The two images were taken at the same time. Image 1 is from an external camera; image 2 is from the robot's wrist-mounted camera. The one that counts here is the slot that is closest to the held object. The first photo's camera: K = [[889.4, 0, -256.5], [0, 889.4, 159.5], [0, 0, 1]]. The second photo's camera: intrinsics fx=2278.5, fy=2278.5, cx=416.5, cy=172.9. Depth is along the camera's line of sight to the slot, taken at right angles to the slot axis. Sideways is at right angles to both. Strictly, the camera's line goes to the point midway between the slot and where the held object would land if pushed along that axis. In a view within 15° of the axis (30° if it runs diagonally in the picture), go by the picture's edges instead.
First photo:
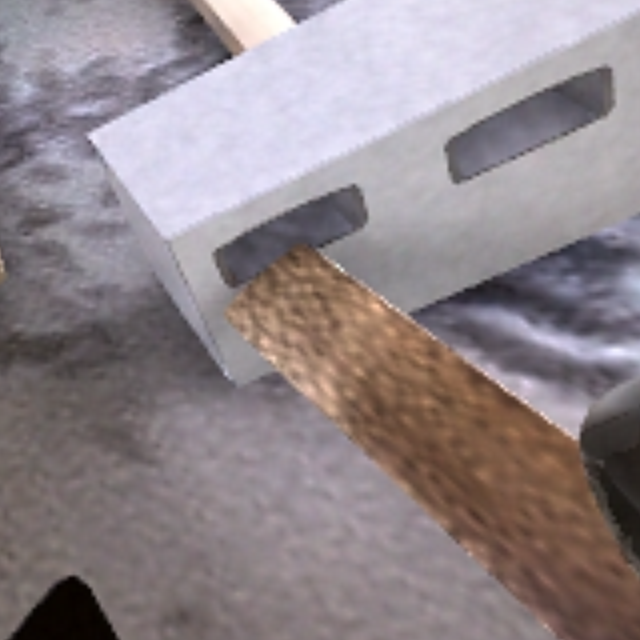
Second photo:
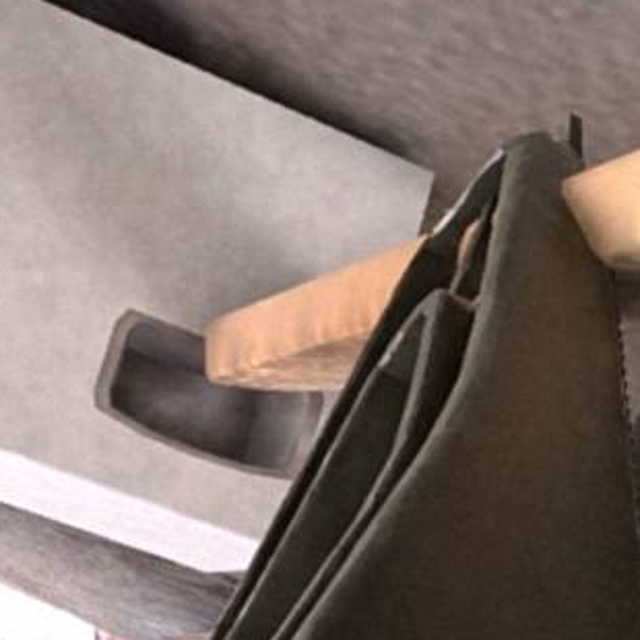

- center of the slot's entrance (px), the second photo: (210, 400)
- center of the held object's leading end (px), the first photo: (269, 285)
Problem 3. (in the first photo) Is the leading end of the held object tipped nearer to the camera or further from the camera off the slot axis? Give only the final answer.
further
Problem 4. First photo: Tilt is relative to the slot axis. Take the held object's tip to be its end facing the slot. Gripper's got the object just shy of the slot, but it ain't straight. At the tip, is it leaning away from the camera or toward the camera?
Away
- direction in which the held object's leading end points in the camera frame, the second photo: [-0.34, 0.16, 0.93]
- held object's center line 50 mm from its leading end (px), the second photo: (499, 295)
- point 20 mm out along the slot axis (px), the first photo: (386, 339)
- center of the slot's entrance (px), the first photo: (289, 236)
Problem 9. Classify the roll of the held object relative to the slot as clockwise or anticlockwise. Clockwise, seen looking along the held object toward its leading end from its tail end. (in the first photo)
anticlockwise
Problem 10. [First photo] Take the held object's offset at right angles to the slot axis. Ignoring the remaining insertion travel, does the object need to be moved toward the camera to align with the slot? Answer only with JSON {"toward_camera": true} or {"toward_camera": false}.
{"toward_camera": true}
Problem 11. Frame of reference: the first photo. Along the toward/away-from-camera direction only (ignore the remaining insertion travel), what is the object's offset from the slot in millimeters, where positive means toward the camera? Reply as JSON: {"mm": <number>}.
{"mm": -4.5}
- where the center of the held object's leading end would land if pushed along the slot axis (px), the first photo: (263, 277)
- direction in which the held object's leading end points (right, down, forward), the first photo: [-0.16, -0.44, 0.88]
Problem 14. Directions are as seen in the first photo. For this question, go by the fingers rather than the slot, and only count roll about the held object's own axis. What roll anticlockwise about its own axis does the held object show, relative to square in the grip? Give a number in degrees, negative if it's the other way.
22.8
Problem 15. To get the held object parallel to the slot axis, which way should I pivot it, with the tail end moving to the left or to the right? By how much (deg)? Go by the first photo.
left, 8.4°
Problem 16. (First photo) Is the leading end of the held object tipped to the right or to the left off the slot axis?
left
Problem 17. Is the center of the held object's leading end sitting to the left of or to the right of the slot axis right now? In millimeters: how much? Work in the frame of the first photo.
left, 6.4 mm
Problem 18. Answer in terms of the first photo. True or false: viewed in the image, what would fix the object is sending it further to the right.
True
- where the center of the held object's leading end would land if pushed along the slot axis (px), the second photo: (280, 358)
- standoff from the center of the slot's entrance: 1.6 mm
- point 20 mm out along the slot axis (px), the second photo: (310, 379)
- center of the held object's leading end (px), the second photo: (288, 356)
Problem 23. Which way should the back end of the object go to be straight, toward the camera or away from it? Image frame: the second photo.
Away from the camera, by 8.6°.
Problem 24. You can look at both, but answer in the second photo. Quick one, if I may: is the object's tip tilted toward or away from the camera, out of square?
Away
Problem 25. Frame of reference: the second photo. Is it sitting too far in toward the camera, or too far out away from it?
Too far out away from it
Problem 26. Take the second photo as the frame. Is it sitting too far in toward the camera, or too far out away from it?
Too far out away from it
